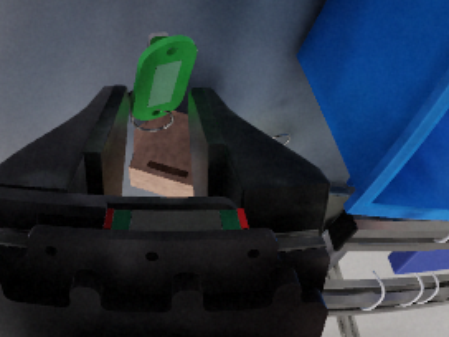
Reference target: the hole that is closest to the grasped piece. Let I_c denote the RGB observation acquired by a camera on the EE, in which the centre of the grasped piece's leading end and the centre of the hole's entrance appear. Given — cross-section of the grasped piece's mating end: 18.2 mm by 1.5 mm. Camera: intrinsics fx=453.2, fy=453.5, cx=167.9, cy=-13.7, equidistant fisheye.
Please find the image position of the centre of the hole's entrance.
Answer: (167, 169)
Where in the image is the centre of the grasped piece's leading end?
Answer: (150, 131)
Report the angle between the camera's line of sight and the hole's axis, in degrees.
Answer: 24.1 deg
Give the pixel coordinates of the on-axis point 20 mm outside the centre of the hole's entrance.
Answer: (168, 151)
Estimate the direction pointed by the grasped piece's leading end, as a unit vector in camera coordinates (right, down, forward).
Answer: [-0.14, 0.74, 0.65]
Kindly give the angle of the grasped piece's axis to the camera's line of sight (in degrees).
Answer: 30.8 deg
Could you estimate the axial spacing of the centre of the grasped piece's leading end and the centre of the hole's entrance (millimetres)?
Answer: 31.6 mm
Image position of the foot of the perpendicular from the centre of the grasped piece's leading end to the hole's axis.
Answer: (168, 140)
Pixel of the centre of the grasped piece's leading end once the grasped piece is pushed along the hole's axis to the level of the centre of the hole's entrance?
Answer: (151, 161)
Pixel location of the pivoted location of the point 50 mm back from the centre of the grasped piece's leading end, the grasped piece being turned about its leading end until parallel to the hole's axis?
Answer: (147, 61)
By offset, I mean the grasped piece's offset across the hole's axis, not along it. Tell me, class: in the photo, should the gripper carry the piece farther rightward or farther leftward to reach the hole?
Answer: It should carry it farther rightward.
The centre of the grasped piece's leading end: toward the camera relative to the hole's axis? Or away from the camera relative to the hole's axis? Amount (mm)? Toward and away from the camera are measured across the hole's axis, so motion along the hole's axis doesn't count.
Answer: away, 4.5 mm
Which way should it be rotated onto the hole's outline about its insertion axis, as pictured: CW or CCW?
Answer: CW
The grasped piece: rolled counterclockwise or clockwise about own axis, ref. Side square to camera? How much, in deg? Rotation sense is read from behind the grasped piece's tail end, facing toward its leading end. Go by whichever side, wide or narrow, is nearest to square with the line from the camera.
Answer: counterclockwise, 13.5 deg
